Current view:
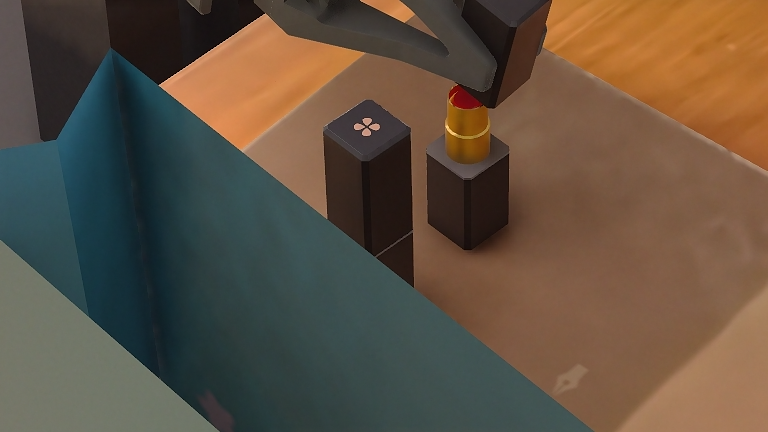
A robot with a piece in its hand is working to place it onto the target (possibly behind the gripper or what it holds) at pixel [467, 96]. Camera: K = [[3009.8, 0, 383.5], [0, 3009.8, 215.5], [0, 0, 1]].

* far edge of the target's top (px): (467, 81)
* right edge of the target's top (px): (488, 96)
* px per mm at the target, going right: 3.1
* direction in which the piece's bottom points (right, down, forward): [-0.13, 0.55, 0.82]
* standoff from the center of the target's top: 8.5 mm
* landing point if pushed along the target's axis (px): (487, 93)

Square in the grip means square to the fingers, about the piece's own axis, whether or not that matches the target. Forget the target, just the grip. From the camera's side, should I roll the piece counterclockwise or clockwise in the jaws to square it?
clockwise

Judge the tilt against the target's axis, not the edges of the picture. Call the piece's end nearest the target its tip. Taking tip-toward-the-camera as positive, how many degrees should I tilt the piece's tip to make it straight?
10 degrees

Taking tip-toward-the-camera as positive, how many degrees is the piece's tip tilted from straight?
-10 degrees

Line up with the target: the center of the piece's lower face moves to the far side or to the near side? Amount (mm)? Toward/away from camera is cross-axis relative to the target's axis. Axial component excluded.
near side, 1.3 mm
